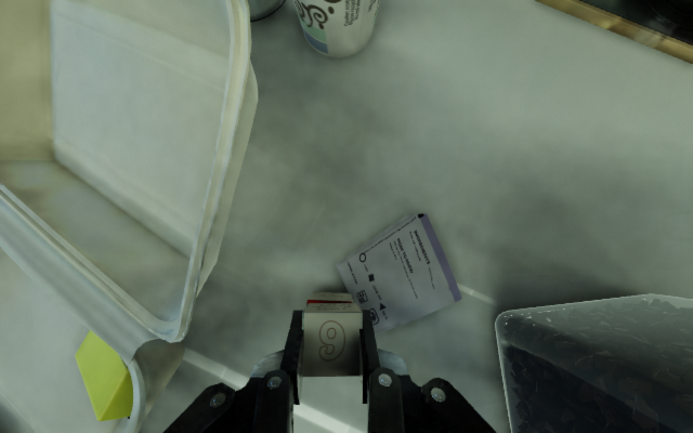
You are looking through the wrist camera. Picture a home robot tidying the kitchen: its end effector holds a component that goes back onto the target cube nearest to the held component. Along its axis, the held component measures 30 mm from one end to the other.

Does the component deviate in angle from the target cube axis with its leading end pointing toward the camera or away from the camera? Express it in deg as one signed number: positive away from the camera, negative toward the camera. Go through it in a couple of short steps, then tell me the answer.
Leading end at [332, 328]
30 mm back along its center line: [332, 343]
If it were straight, that would be at [330, 348]
The difference has a component of 4.8 px toward the camera
At about 2.17 px/mm, that's 4.8 / 2.17 = 2.2 mm
Its back end leans asin(2.2 / 30) = 4° that way, so its leading end points away from the camera
Final answer: +4
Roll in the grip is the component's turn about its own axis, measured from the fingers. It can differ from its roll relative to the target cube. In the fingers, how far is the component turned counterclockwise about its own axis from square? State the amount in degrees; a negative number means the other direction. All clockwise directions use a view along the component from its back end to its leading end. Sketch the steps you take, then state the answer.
Across its leading end, its midline runs from [307, 329] to [357, 328]
Square in the fingers, that would run from [307, 329] to [357, 328]
So it's rolled about 0°
Final answer: 0
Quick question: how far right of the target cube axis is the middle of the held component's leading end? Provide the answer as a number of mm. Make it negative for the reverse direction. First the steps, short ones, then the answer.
Leading end at [332, 328], target cube at [328, 324]
Gap along the axis ≈ 6.8 mm
Pushed straight on, it lands at [333, 325]
Its miss has a component of 4.6 px right
Scale that way ≈ 1.6 px/mm
Offset = 4.6 / 1.6 = 2.9 mm
Final answer: +2.9
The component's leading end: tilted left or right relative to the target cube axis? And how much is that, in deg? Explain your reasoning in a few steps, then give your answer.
Leading end at [332, 328]
30 mm back along its center line: [332, 343]
If it were straight, that would be at [330, 348]
The difference has a component of 1.2 px right
At about 2.06 px/mm, that's 1.2 / 2.06 = 0.6 mm
Its back end leans asin(0.6 / 30) = 1° that way, so its leading end points left
Final answer: left, 1 degree
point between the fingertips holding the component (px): [332, 322]
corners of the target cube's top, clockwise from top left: [306, 299], [352, 301], [351, 350], [304, 349]
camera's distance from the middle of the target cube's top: 17.6 cm
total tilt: 4 degrees
